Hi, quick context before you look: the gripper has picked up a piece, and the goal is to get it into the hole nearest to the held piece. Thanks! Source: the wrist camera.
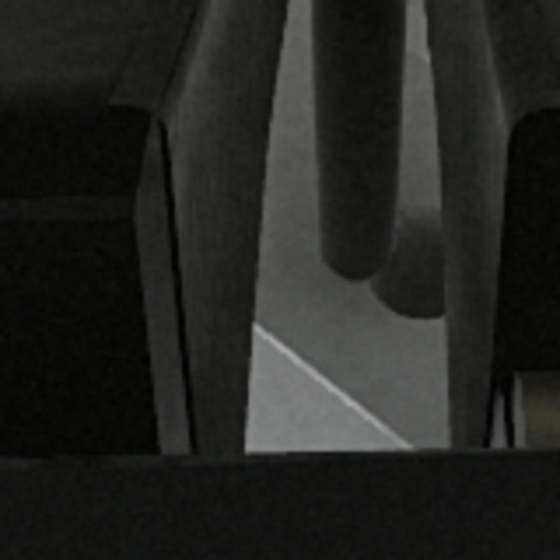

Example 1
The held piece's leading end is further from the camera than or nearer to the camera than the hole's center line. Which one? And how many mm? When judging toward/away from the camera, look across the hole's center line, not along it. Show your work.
Leading end at (357,264), hole at (422,260)
Gap along the axis ≈ 1.9 mm
Pushed straight in, it lands at (356,276)
Its miss has a component of 16.6 px nearer to the camera
Scale that way ≈ 9.13 px/mm
Offset = 16.6 / 9.13 = 1.8 mm
Answer: nearer, 1.8 mm

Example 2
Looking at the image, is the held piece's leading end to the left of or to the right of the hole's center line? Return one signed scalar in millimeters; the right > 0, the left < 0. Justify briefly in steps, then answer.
Leading end at (357,264), hole at (422,260)
Gap along the axis ≈ 1.9 mm
Pushed straight in, it lands at (356,276)
Its miss has a component of 65.4 px to the left
Scale that way ≈ 9.27 px/mm
Offset = 65.4 / 9.27 = 7.1 mm
Answer: -7.1

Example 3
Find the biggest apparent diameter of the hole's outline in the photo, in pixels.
116 px

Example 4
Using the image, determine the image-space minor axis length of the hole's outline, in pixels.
112 px

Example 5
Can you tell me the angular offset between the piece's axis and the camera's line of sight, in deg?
35°

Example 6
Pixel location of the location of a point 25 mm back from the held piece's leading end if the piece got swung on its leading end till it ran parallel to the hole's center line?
(357,93)
